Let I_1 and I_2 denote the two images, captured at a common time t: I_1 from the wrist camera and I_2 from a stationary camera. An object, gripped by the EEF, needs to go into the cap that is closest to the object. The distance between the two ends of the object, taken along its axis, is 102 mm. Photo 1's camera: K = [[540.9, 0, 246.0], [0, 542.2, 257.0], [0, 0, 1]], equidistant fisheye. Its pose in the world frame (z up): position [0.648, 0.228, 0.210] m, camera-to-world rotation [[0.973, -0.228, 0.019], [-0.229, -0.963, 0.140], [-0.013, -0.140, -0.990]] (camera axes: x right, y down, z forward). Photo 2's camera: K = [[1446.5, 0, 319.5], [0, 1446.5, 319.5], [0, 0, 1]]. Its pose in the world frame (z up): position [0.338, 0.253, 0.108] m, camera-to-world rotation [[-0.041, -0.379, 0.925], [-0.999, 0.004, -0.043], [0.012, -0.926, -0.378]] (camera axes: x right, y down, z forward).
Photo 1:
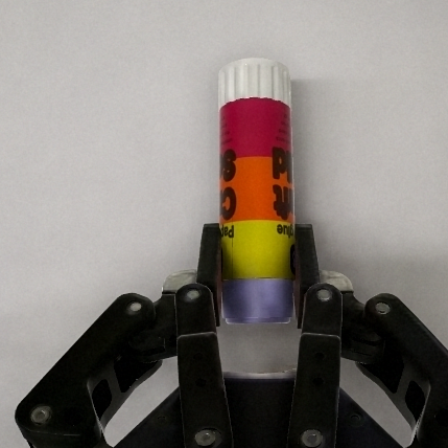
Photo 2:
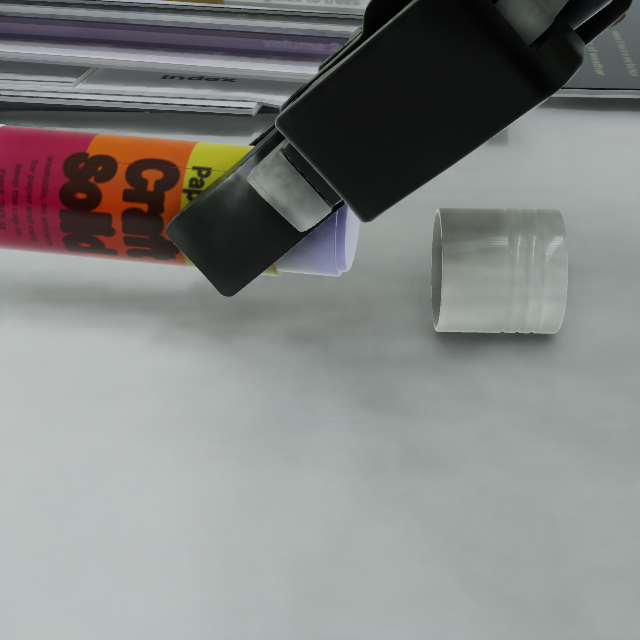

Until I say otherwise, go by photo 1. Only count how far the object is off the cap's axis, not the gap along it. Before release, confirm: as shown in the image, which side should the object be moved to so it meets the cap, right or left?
Right
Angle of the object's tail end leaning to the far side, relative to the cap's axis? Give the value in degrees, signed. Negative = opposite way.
-1
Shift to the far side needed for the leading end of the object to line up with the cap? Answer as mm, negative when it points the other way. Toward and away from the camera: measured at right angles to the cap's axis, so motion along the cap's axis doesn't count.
13.7
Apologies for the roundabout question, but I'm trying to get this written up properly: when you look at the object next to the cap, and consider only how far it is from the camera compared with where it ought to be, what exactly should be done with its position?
Move it farther from the camera
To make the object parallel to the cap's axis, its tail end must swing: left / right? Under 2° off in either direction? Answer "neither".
Left
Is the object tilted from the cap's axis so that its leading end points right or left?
Left
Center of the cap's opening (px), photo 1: (277, 370)
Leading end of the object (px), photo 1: (258, 323)
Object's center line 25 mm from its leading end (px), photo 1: (257, 257)
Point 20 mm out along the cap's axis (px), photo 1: (267, 321)
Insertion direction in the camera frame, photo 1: [0.20, 0.97, -0.14]
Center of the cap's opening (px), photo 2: (436, 269)
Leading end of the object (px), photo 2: (353, 219)
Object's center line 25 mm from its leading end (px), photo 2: (246, 209)
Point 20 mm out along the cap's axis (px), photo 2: (351, 269)
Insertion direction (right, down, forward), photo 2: [1.00, 0.01, 0.01]
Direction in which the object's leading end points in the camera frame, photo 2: [0.98, 0.10, -0.15]
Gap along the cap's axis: 19.8 mm
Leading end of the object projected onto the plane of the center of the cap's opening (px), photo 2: (440, 219)
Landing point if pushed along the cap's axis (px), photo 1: (268, 374)
